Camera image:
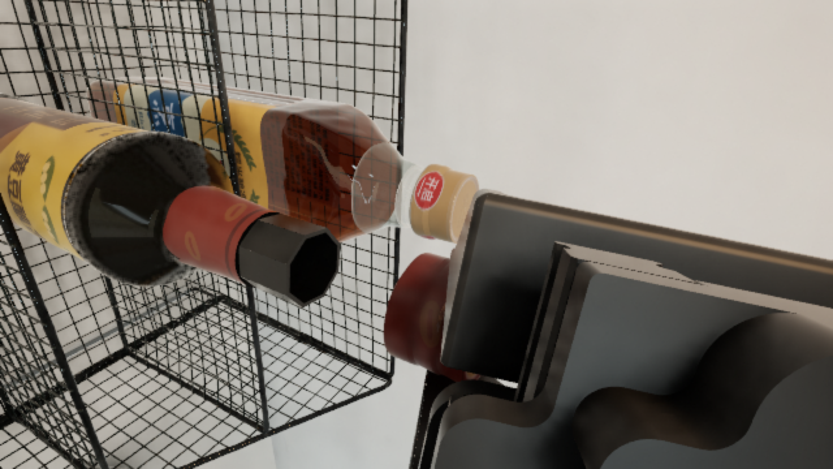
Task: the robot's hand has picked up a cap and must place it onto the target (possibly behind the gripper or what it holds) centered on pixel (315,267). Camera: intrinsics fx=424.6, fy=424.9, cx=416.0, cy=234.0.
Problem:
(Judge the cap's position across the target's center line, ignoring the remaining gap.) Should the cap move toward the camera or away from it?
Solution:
toward
